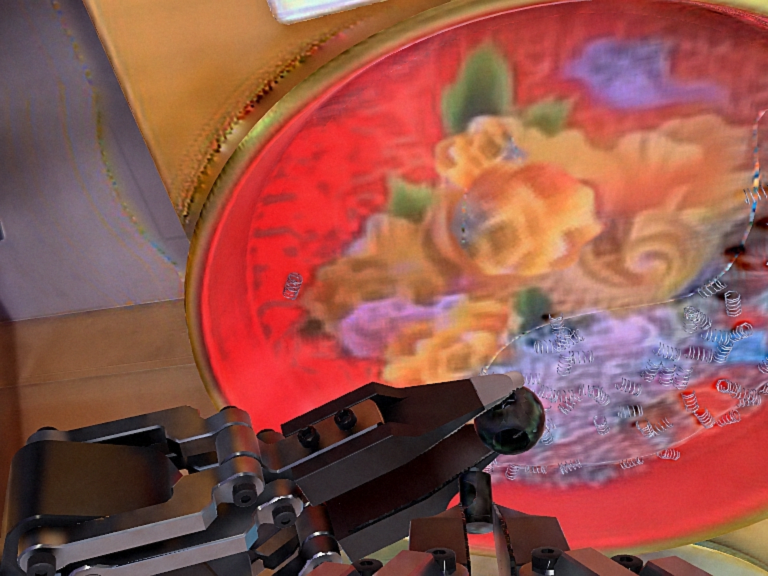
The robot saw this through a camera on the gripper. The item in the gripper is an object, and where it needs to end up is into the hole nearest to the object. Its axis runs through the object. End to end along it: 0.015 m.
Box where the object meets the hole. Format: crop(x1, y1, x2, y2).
crop(390, 350, 580, 540)
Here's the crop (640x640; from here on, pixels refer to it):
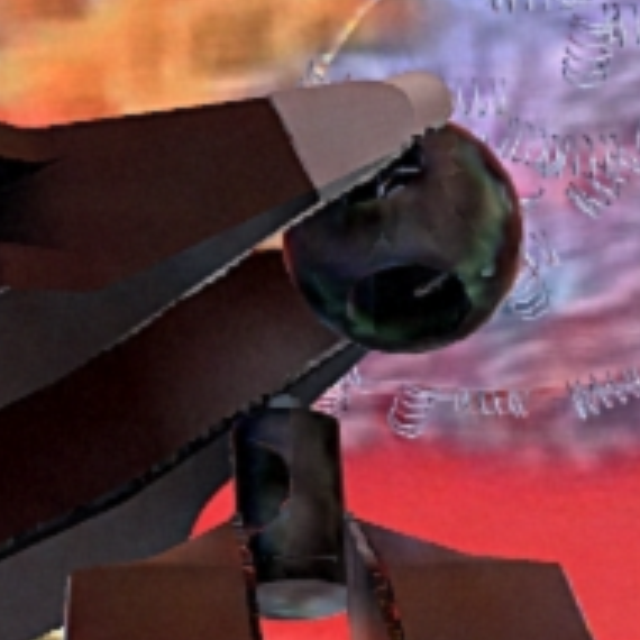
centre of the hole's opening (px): x=409, y=304
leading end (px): x=283, y=401
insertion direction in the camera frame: [0.03, -0.67, 0.74]
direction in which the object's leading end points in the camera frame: [0.00, -0.84, 0.55]
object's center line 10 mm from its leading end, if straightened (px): x=289, y=512
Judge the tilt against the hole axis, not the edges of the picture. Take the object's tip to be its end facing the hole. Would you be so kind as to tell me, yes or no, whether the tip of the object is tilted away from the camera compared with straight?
No
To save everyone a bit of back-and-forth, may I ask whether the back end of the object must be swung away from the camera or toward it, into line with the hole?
Toward
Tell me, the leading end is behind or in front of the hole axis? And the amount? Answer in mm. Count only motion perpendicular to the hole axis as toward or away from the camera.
8.3 mm behind
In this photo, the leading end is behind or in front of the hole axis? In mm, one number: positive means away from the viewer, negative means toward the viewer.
+8.3
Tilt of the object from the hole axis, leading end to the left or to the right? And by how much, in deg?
0°
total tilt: 15°
